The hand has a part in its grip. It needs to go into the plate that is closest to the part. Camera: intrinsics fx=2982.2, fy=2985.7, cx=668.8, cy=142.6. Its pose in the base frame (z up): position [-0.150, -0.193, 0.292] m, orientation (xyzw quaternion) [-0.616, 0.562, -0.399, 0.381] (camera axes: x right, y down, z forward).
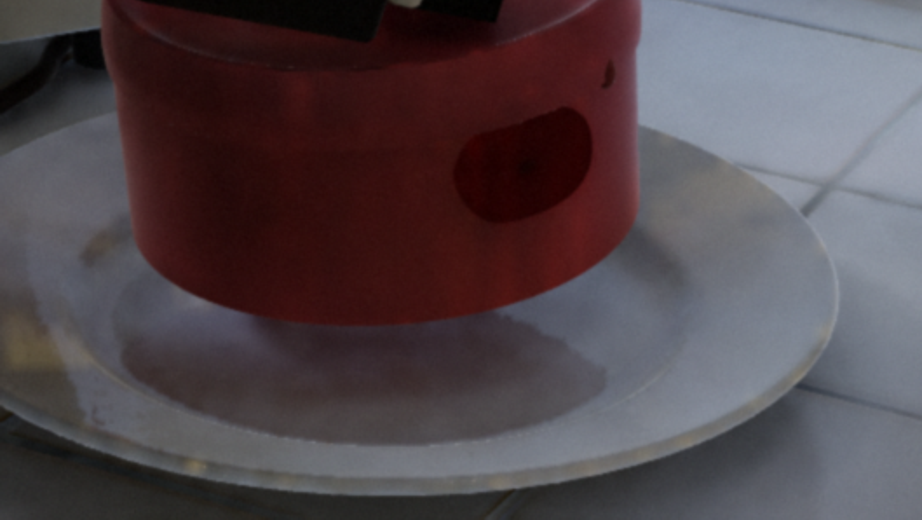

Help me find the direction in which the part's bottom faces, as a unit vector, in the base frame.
[0.05, -0.08, -1.00]
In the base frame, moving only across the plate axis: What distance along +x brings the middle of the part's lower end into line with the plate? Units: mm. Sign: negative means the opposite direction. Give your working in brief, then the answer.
Move right ≈ -2.0 mm, along [0.12, -0.99, 0.00]
Move to the far side ≈ -13.4 mm, along [0.99, 0.12, 0.00]
x: -2.0 × 0.12 + -13.4 × 0.99 = -13.5 mm
Final answer: -13.5
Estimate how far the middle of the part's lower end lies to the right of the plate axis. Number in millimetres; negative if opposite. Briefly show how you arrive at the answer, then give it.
Bottom at (387, 203), plate at (377, 256)
Gap along the axis ≈ 7.4 mm
Pushed straight in, it lands at (386, 232)
Its miss has a component of 8.6 px right
Scale that way ≈ 4.33 px/mm
Offset = 8.6 / 4.33 = 2.0 mm
Final answer: 2.0
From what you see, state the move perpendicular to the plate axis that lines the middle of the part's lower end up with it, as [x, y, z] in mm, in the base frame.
[-13.5, 0.3, 0.0]
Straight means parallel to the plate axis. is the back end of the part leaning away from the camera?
no
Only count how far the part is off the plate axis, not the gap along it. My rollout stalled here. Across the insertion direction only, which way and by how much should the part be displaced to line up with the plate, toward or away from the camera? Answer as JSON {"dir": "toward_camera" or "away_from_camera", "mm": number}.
{"dir": "toward_camera", "mm": 13.4}
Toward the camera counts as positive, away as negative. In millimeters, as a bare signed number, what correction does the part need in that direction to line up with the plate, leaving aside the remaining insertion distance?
13.4
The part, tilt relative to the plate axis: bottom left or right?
right
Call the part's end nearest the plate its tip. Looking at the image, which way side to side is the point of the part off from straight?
Right
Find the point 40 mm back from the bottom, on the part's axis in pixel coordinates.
(377, 46)
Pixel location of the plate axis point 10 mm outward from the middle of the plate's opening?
(378, 216)
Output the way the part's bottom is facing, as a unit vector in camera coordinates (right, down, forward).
[0.02, 0.90, 0.44]
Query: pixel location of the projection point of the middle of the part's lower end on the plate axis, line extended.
(378, 227)
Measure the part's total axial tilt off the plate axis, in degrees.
6°
